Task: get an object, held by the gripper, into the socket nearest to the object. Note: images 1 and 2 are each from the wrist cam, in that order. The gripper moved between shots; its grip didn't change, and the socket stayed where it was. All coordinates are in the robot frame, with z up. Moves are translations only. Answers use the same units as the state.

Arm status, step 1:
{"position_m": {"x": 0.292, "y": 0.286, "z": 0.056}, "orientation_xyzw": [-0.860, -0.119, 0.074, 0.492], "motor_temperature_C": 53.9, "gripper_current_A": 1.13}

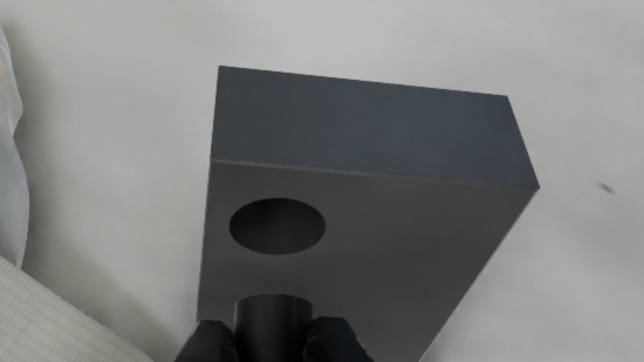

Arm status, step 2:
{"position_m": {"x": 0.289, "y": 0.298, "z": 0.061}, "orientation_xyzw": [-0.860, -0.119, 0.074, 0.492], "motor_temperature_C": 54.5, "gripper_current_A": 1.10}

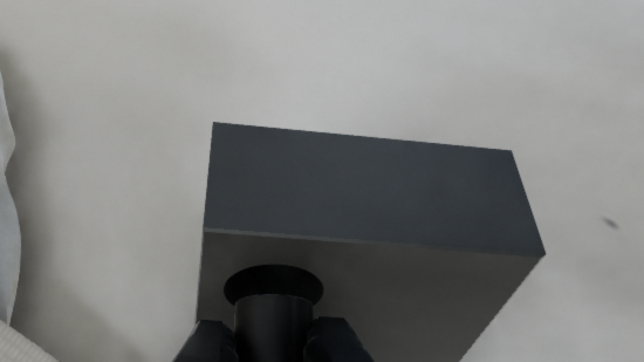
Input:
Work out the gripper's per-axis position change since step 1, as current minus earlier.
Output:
{"x": -0.003, "y": 0.012, "z": 0.005}
